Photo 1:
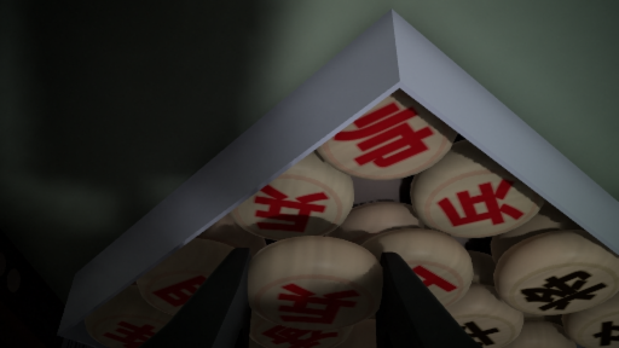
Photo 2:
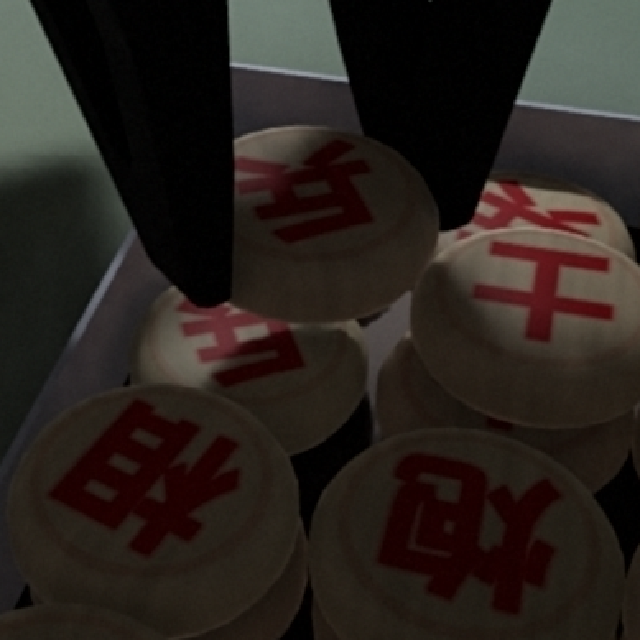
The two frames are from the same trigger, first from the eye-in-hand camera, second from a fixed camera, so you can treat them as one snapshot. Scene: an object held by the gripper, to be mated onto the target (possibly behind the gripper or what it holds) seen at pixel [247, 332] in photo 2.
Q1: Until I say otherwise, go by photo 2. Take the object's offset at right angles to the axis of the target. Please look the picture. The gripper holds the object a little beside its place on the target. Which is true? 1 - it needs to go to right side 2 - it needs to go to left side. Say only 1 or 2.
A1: 2
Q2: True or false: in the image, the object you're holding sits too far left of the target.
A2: False
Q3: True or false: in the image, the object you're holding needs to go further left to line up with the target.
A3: True
